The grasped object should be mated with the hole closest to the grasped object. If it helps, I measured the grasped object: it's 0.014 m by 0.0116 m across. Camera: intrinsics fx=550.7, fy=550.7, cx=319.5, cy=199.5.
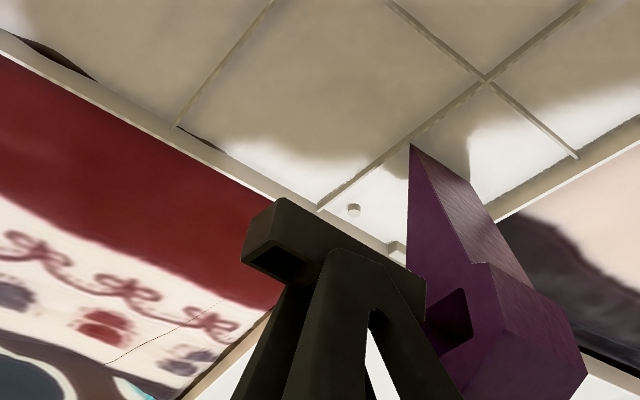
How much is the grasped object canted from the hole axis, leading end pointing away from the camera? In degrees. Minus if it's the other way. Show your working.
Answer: Leading end at (407, 308)
30 mm back along its center line: (311, 255)
If it were straight, that would be at (309, 258)
The difference has a component of 0.4 px farther from the camera
At about 1.96 px/mm, that's 0.4 / 1.96 = 0.2 mm
Its rear end leans asin(0.2 / 30) = 0° that way
=> 0

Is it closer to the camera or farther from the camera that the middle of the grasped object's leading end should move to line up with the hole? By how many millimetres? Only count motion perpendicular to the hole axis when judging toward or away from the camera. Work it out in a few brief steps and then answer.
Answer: Leading end at (407, 308), hole at (442, 325)
Gap along the axis ≈ 15.1 mm
Pushed straight in, it lands at (450, 330)
Its miss has a component of 9.2 px closer to the camera
Scale that way ≈ 2.66 px/mm
Offset = 9.2 / 2.66 = 3.5 mm
=> 3.5 mm farther

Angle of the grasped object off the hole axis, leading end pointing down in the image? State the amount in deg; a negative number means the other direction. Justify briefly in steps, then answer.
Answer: Leading end at (407, 308)
30 mm back along its center line: (311, 255)
If it were straight, that would be at (309, 258)
The difference has a component of 3.9 px up in the image
At about 4.49 px/mm, that's 3.9 / 4.49 = 0.9 mm
Its rear end leans asin(0.9 / 30) = 2° that way, so its leading end points down in the image
=> 2

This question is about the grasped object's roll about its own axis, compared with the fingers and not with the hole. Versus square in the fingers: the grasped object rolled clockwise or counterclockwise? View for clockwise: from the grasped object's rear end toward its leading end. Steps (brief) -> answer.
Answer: Across its leading end, its midline runs from (406, 330) to (409, 287)
Square in the fingers, that would run from (408, 329) to (406, 289)
So it's rolled about 8° clockwise
=> clockwise

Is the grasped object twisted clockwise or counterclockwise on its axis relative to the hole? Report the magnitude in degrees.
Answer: 12° clockwise

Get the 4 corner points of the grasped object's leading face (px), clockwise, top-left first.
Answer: (390, 296), (429, 279), (427, 322), (386, 337)

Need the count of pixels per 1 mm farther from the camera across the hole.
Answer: 2.6

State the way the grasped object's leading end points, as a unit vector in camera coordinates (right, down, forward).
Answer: [0.78, 0.48, 0.40]
